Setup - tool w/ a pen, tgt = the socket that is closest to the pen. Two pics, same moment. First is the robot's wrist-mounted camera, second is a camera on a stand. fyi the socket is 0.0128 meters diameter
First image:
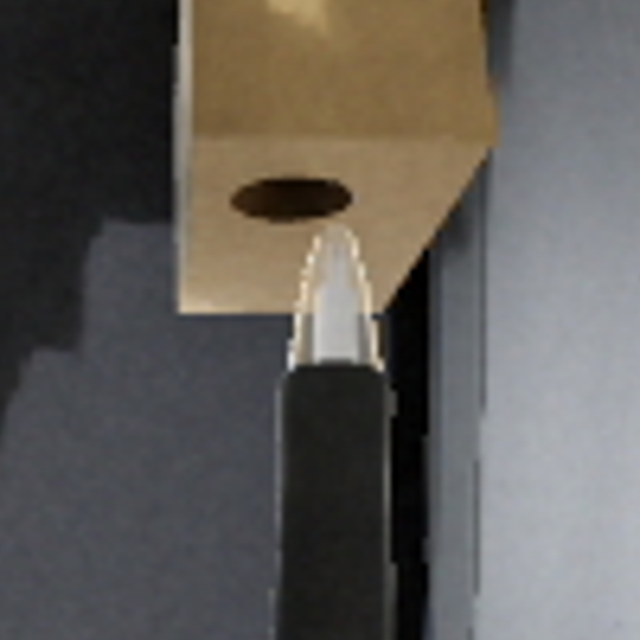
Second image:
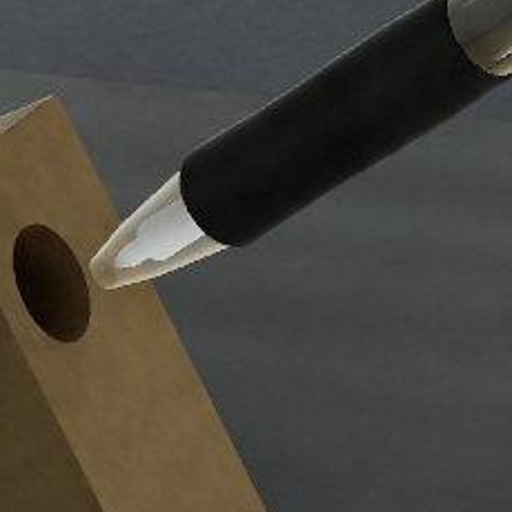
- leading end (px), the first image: (334, 234)
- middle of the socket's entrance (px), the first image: (291, 200)
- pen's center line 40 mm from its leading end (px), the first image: (333, 605)
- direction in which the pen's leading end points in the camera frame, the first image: [0.03, -0.97, 0.25]
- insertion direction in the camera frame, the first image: [-0.02, -1.00, 0.09]
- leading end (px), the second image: (102, 273)
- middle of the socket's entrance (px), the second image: (51, 283)
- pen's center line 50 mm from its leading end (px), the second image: (446, 54)
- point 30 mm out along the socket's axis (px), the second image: (287, 189)
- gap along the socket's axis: 3.1 mm
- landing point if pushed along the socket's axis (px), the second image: (78, 282)
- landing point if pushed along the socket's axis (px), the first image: (333, 207)
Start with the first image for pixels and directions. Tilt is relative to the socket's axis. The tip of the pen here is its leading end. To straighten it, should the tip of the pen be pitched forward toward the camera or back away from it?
The tip should be pitched forward toward the camera.
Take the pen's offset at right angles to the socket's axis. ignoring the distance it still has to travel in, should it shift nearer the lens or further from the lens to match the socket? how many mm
nearer the lens, 2.5 mm
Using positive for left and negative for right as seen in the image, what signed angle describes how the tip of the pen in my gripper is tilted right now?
-2°
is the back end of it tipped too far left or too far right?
left
